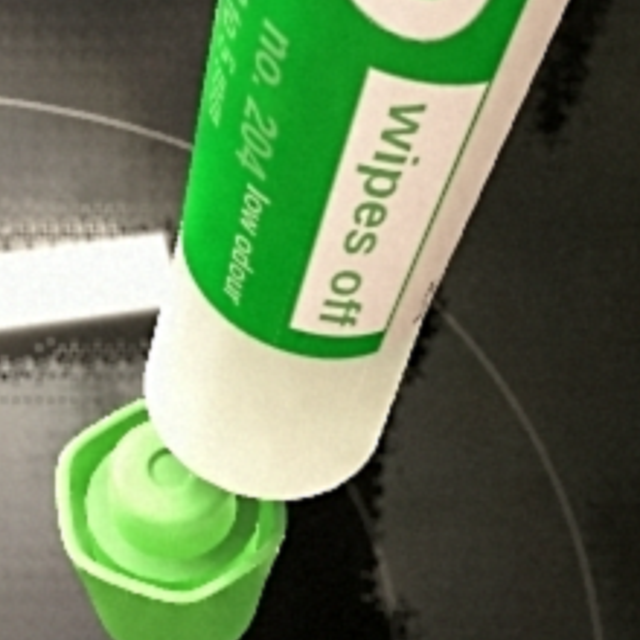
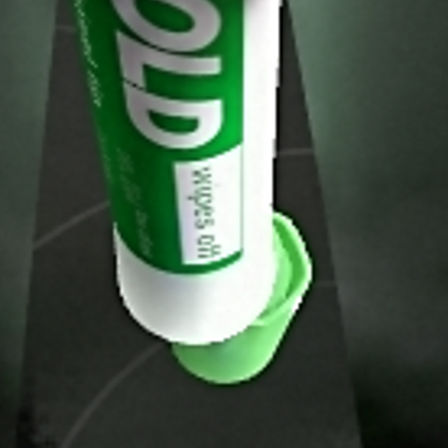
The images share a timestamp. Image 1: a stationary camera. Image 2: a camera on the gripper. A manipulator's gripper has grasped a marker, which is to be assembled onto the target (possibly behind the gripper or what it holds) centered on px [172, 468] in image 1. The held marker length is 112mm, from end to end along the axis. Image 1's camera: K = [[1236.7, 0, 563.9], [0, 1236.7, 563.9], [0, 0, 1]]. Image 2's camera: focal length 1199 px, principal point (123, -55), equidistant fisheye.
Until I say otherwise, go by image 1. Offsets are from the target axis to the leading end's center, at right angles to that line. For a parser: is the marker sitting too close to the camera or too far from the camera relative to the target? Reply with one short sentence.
It is too far from the camera.
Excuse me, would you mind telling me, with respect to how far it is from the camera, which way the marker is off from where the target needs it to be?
Too far from the camera
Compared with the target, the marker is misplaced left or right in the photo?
Right
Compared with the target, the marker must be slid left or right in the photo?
Left
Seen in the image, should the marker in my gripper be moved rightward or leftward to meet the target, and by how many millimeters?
Leftward, 7 mm
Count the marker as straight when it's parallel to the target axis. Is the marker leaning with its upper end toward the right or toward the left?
Its upper end is leaning toward the right.
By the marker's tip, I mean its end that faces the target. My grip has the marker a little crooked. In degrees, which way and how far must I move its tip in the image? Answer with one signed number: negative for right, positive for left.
-6°
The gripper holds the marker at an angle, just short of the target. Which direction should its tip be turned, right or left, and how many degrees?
Right, 6 degrees
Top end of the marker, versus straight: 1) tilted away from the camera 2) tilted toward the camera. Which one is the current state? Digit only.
1
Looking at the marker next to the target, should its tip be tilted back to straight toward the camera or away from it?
Its tip should be tilted back away from the camera.
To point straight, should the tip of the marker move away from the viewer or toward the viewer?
away
